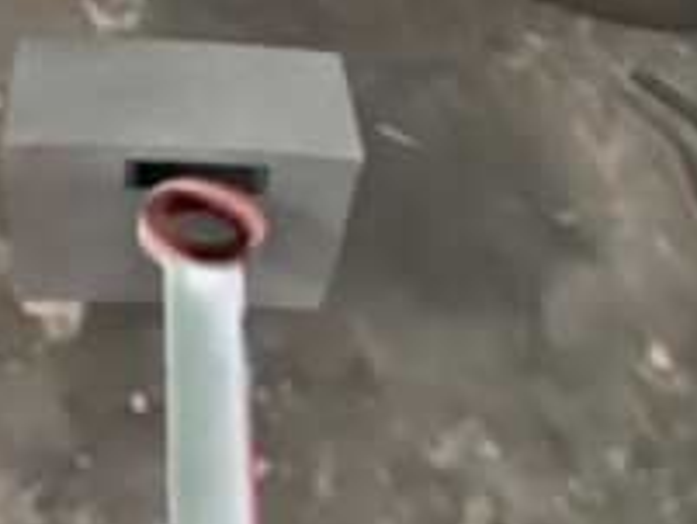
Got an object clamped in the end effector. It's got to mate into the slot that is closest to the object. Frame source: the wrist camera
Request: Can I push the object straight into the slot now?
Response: Not yet. Roll the object 5 degrees counterclockwise, as seen from its tail end. Then slide it straight in.

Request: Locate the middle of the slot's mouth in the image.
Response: (197, 176)

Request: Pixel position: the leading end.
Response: (199, 189)

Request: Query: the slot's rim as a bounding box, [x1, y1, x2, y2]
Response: [135, 162, 260, 192]

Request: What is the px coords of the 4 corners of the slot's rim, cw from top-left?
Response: (136, 162), (260, 167), (256, 192), (135, 186)

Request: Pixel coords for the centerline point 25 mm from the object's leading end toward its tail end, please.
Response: (204, 274)

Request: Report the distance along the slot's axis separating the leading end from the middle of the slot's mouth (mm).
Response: 3.7

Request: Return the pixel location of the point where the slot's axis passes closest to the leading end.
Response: (198, 187)

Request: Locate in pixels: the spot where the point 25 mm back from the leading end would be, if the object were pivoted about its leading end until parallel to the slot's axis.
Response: (204, 273)

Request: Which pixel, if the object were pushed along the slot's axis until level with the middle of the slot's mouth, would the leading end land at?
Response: (198, 177)
